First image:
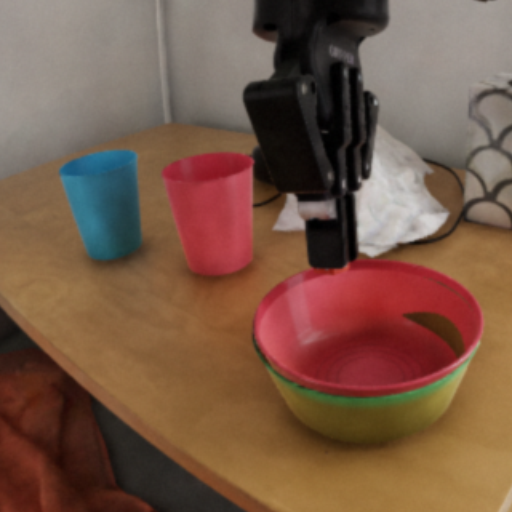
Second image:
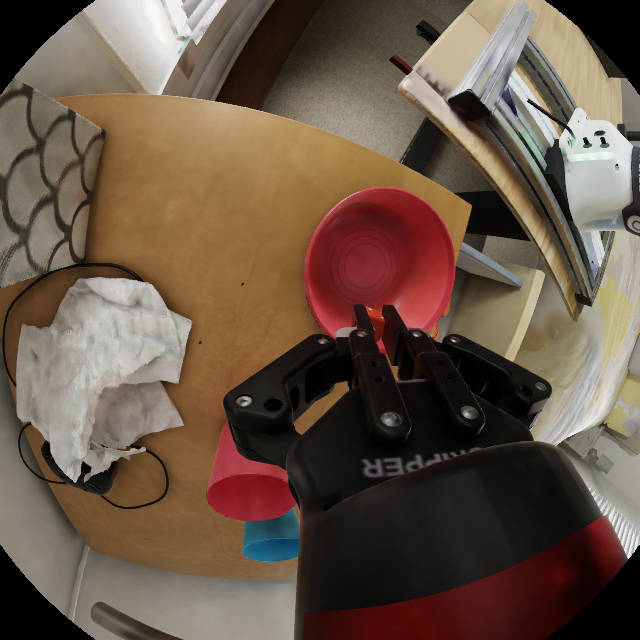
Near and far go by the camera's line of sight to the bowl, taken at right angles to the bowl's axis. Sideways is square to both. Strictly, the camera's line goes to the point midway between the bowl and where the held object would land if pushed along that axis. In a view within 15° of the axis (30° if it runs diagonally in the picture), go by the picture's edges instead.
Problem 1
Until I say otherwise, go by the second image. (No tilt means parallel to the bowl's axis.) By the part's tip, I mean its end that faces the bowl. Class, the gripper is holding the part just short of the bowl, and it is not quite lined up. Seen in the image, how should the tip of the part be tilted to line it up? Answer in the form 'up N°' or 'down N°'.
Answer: down 12.4°
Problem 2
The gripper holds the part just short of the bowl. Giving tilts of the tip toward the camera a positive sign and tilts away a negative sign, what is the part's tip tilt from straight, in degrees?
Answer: -9.5°
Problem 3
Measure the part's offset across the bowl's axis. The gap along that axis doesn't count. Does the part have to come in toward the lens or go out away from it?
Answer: out
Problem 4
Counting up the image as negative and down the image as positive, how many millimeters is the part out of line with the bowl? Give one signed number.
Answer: +32.5 mm
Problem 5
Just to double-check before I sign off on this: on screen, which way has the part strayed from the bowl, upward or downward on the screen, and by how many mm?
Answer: Downward, 32.5 mm
